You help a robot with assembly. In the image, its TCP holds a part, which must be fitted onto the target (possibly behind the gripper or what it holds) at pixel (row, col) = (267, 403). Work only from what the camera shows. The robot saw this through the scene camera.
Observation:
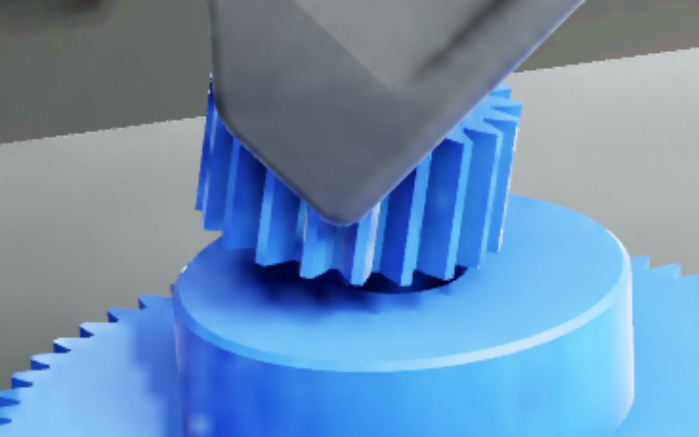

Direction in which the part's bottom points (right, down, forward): [-0.16, 0.96, 0.23]

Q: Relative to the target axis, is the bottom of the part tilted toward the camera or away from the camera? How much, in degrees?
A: Away, 2 degrees

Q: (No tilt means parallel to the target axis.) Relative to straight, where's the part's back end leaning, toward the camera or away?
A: It's leaning toward the camera.
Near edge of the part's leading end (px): (351, 284)
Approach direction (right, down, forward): [0.02, 0.97, 0.23]
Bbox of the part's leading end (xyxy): [195, 162, 501, 285]
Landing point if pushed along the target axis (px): (353, 269)
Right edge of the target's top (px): (629, 251)
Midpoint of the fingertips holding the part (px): (318, 116)

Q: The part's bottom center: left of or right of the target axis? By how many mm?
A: Left, 3.7 mm
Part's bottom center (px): (350, 220)
